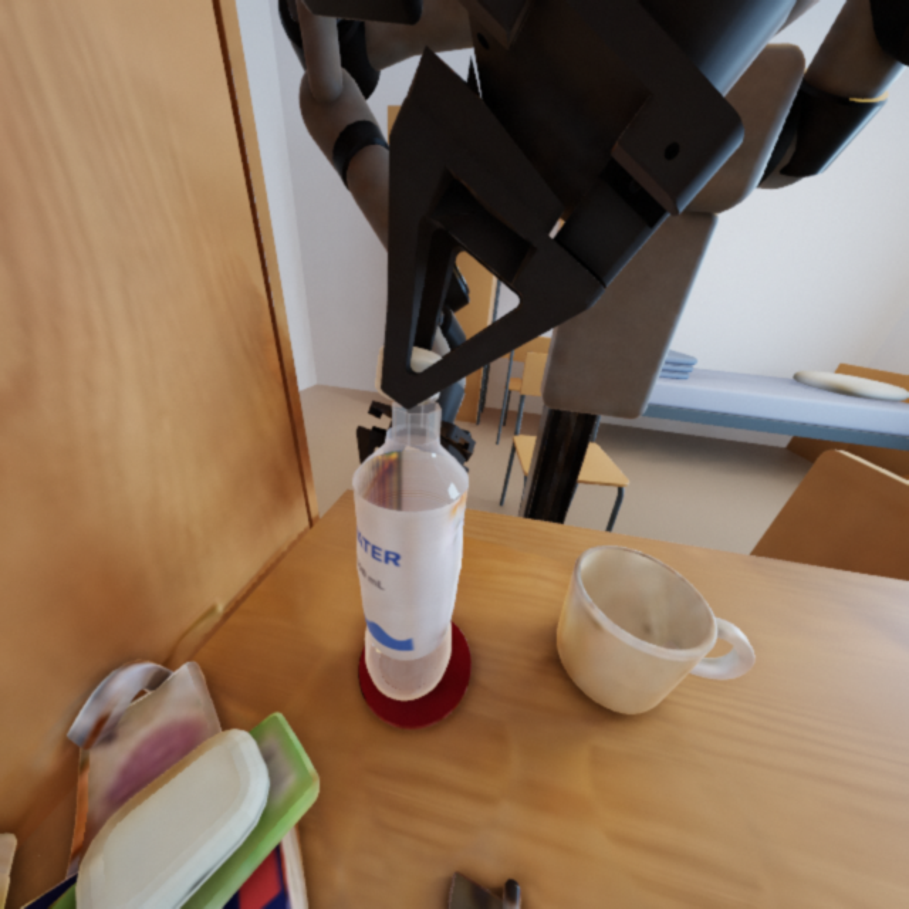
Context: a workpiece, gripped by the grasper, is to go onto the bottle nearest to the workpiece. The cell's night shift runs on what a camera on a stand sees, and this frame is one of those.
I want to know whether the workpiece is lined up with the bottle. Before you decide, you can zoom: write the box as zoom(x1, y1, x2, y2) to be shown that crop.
zoom(330, 320, 480, 470)
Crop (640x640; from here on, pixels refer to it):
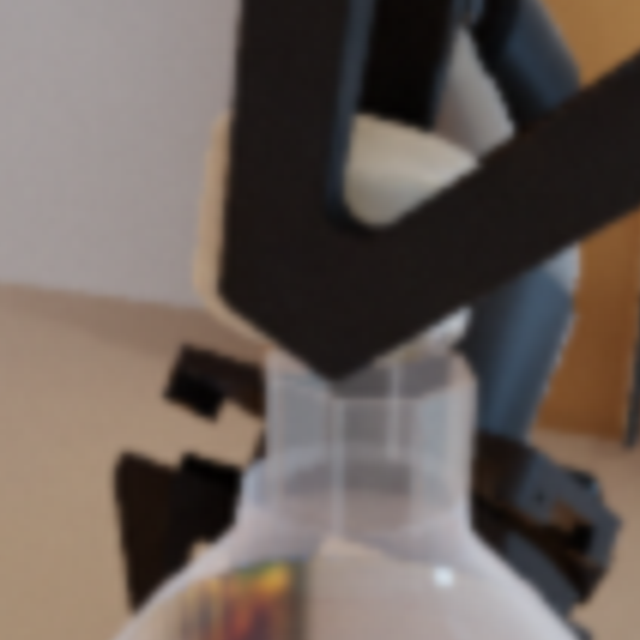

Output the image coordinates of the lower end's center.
(329, 318)

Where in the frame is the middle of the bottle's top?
(369, 367)

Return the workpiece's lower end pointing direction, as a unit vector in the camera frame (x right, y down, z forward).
[-0.22, 0.85, 0.48]

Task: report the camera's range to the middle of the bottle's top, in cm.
14.6 cm

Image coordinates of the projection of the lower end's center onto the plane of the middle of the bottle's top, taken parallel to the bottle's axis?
(329, 360)

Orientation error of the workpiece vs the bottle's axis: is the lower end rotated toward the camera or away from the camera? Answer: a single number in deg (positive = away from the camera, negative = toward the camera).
3.1

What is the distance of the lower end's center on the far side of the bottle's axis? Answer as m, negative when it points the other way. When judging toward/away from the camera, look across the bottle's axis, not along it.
0.0018

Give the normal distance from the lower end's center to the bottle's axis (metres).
0.0048 m
